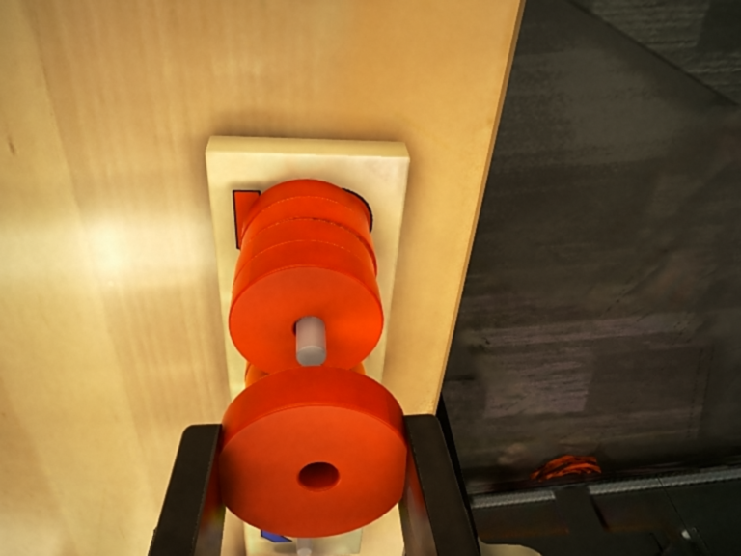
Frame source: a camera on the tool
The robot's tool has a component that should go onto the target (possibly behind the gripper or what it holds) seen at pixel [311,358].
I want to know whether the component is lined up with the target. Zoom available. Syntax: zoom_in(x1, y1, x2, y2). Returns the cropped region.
zoom_in(150, 256, 450, 556)
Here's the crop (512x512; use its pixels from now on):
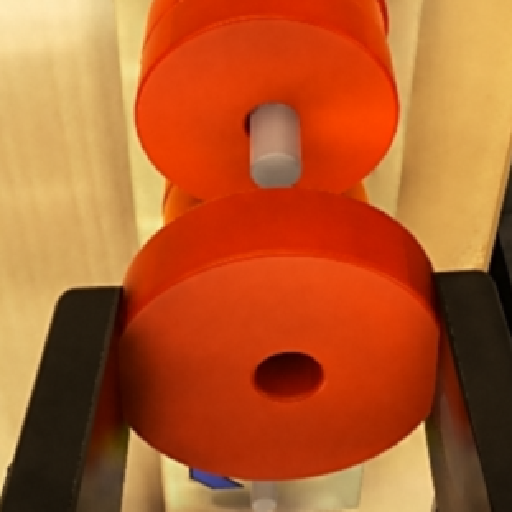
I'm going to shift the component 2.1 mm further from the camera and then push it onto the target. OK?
Not yet. That move goes the wrong way. Tilt the component's back end 6° further from the camera, pivoting on its leading end. Shift the component 2.1 mm nearer to the camera. Then slide it straight on.
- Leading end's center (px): x=281, y=306
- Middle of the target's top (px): x=276, y=174
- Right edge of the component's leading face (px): x=437, y=299
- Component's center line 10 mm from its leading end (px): x=282, y=376
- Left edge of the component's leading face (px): x=120, y=313
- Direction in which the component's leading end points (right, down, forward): [-0.09, -0.52, 0.85]
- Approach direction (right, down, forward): [-0.10, -0.60, 0.79]
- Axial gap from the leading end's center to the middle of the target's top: 19.7 mm
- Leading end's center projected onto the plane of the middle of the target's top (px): x=278, y=185
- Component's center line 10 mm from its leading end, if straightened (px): x=283, y=381
